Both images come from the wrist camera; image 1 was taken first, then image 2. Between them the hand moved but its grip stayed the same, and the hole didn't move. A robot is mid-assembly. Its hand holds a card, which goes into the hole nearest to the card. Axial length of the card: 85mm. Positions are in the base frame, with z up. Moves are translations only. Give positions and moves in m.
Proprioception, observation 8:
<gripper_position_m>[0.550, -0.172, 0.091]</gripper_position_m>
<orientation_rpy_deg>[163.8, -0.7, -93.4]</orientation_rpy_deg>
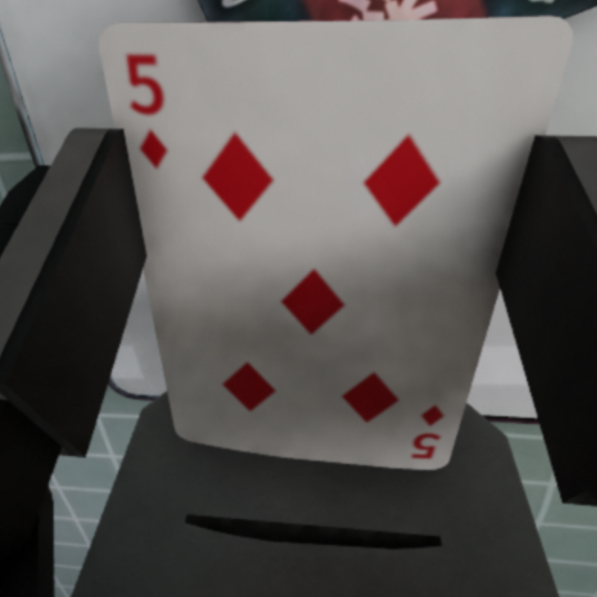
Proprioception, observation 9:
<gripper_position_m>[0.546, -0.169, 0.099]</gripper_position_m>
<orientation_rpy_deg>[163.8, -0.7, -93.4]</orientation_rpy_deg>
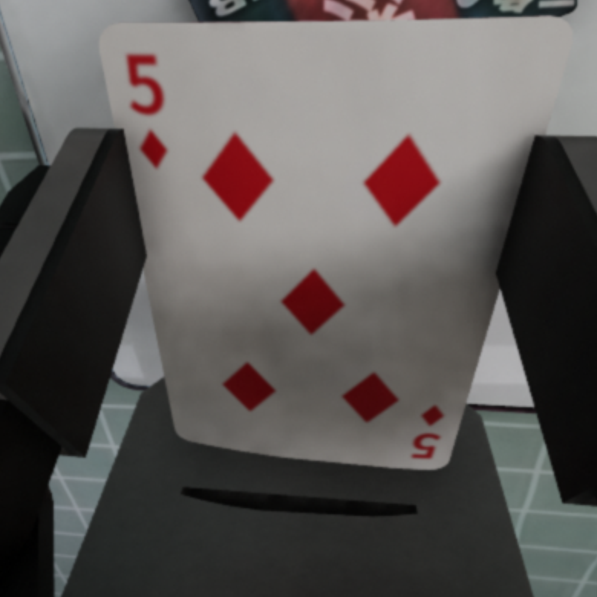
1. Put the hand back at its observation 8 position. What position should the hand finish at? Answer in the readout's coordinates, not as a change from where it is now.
[0.550, -0.172, 0.091]
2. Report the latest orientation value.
[163.8, -0.7, -93.4]
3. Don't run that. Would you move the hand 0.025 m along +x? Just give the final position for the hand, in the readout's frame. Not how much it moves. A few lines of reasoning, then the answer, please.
Now at [0.546, -0.169, 0.099]
Move by [0.025, 0.000, 0.000]
x: 0.546 + 0.025 = 0.571
y: -0.169 + 0.000 = -0.169
z: 0.099 + 0.000 = 0.099
Answer: [0.571, -0.169, 0.099]
